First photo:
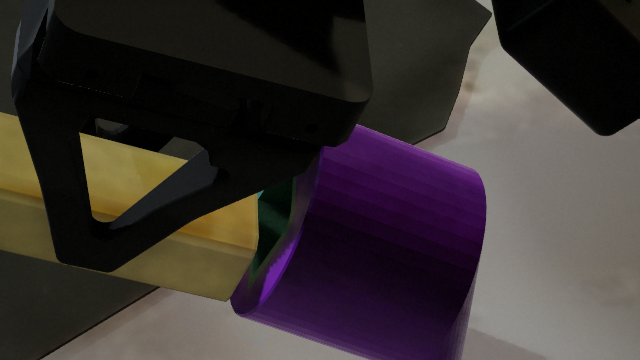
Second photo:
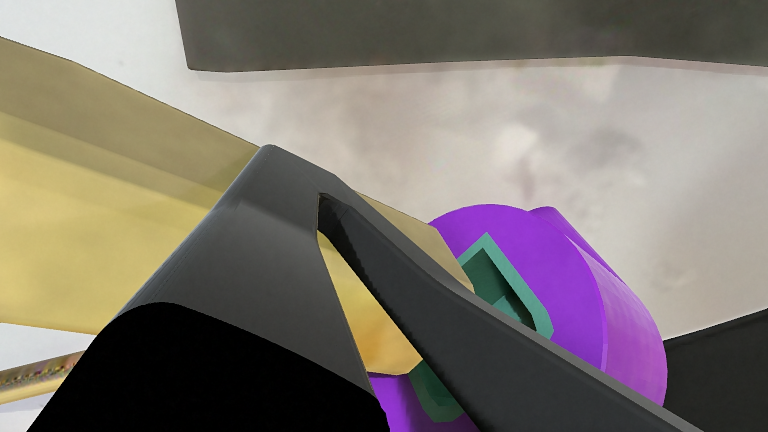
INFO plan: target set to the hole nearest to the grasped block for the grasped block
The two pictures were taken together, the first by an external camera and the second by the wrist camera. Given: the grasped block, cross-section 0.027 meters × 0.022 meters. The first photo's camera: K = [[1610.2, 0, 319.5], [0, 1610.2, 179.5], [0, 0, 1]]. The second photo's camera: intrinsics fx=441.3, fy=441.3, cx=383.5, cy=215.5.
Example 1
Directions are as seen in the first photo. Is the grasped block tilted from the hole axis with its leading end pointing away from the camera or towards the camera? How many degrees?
1° away
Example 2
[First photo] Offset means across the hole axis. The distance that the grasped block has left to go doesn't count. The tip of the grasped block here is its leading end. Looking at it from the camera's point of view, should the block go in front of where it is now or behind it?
front
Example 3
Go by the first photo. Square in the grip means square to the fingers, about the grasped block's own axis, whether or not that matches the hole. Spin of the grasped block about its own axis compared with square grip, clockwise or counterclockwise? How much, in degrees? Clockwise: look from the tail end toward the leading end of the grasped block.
1° clockwise
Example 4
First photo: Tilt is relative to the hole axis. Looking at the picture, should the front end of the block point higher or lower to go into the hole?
lower
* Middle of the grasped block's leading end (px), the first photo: [243, 236]
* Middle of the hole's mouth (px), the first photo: [273, 210]
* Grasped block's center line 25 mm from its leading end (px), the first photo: [151, 214]
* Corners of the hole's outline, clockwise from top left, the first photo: [294, 144], [290, 222], [251, 277], [257, 199]
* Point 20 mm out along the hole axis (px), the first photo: [202, 185]
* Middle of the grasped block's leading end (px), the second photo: [419, 304]
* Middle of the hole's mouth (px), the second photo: [461, 328]
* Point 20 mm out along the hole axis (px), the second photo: [402, 310]
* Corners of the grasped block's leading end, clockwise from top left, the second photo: [438, 229], [486, 302], [399, 384], [368, 305]
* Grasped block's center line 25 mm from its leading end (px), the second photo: [329, 278]
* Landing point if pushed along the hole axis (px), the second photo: [431, 308]
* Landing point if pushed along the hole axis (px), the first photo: [258, 242]
